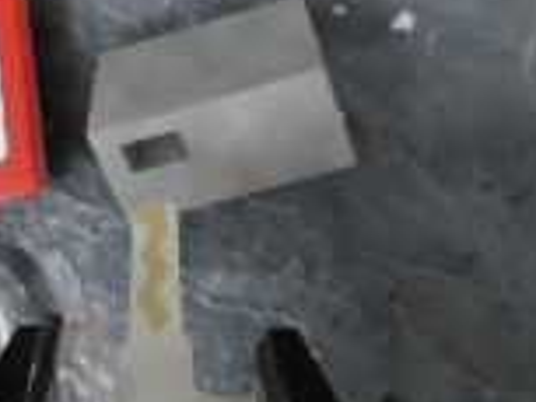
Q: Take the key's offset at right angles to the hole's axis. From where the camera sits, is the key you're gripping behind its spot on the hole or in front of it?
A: In front
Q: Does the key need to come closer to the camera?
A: No.
